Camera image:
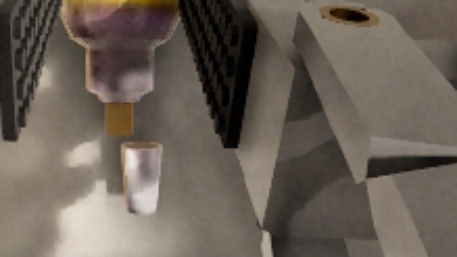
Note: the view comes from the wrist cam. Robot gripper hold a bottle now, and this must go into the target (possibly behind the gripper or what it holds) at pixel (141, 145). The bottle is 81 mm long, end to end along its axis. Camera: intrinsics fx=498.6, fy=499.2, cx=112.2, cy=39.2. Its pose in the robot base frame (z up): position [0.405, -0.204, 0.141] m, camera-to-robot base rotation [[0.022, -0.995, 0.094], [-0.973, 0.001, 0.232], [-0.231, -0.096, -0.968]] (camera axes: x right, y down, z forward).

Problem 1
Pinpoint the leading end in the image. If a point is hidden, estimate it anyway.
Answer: [119, 133]
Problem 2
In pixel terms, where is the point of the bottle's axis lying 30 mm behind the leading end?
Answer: [120, 19]
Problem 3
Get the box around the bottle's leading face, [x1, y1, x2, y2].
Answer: [105, 130, 133, 136]
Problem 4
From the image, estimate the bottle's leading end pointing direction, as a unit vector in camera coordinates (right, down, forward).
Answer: [-0.01, 1.00, 0.01]
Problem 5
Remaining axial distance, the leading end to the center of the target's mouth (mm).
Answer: 2.7 mm
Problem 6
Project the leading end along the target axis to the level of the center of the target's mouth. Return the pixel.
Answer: [119, 143]
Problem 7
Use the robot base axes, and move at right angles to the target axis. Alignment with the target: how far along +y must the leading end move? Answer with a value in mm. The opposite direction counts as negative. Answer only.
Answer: -6.2
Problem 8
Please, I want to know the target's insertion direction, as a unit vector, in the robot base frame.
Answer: [-1.00, 0.00, -0.09]
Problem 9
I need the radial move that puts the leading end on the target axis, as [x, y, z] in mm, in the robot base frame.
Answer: [-0.2, -6.2, 1.8]
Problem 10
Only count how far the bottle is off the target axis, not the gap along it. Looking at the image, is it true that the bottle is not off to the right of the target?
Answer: Yes
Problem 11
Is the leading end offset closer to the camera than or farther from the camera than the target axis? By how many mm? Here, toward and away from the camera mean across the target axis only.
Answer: Hard to tell from this view: probably between 2.0 mm closer and 9.0 mm farther. I'd look again from closer, or from another side.
